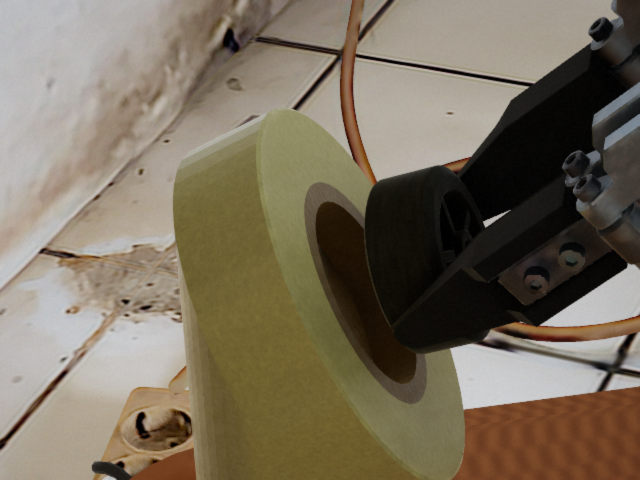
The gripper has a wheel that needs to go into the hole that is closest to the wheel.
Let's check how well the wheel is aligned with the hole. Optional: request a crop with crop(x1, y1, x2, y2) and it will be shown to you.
crop(180, 60, 550, 430)
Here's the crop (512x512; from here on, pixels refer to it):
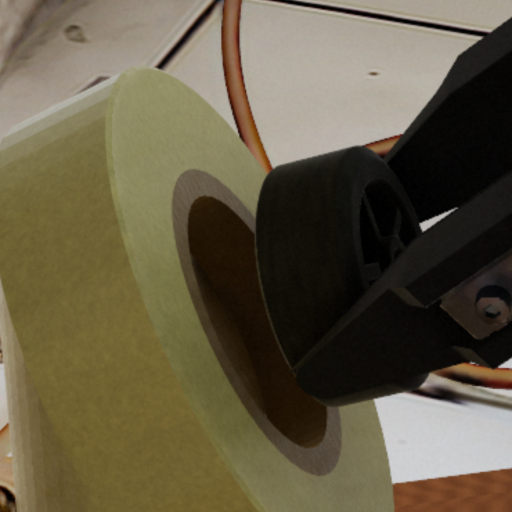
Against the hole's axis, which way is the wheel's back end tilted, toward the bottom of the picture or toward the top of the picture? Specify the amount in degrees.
11° down
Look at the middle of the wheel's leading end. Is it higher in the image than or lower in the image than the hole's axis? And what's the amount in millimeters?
2.2 mm higher
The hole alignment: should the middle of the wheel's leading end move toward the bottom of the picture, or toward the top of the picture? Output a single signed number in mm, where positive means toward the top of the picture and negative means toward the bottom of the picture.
-2.2
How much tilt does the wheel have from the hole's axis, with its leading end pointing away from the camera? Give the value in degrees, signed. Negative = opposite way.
+4
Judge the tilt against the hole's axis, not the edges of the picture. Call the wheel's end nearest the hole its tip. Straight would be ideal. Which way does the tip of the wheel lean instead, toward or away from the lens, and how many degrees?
Away from the lens, 4°
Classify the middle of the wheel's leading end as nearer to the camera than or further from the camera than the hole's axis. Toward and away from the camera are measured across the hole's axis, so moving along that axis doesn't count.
Further
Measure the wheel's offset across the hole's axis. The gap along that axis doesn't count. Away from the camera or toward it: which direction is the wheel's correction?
Toward the camera.
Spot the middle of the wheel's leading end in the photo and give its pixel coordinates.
(295, 289)
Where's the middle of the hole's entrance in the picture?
(258, 321)
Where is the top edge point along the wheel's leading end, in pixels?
(265, 178)
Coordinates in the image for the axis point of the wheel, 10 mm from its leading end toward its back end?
(350, 275)
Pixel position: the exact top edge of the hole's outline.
(200, 196)
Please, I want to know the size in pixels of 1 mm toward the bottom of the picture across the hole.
6.1
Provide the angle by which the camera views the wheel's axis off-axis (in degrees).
69
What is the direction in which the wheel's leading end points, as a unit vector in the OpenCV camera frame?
[-0.90, 0.22, 0.38]
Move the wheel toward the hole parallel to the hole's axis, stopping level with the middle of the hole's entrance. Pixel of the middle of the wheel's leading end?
(258, 306)
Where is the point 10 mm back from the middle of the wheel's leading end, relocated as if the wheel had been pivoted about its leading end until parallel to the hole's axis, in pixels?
(348, 264)
